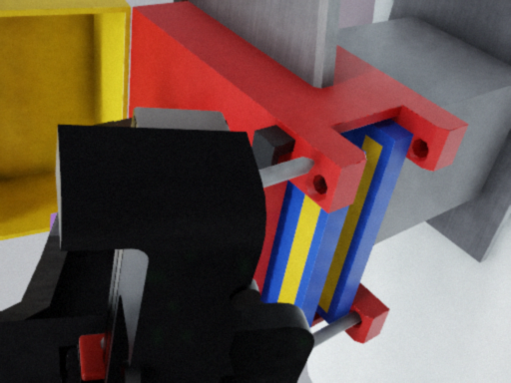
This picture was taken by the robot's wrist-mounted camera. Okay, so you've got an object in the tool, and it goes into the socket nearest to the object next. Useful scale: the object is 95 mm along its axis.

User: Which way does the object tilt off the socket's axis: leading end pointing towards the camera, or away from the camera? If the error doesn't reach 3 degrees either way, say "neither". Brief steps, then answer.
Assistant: If it were straight, the object would be seen about 50° from end-on
It's seen about 46° from end-on
Its rear end leans 50 - 46 = 4° towards the camera, so its leading end points away from the camera
Final answer: Away
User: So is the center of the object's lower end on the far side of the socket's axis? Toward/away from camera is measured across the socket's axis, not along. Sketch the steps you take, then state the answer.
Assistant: Leading end at [312, 162], socket at [316, 185]
Gap along the axis ≈ 1.4 mm
Pushed straight in, it lands at [315, 161]
Its miss has a component of 7.4 px towards the camera
Scale that way ≈ 1.78 px/mm
Offset = 7.4 / 1.78 = 4.2 mm
Final answer: No
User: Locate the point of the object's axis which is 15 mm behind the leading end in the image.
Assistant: [282, 171]
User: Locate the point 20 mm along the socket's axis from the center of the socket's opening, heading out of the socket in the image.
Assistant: [274, 201]
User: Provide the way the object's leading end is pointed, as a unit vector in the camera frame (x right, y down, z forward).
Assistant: [0.75, -0.25, 0.62]
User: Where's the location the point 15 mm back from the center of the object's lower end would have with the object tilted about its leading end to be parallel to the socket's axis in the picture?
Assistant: [281, 172]
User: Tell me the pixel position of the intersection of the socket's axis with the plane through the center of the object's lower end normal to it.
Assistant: [313, 186]
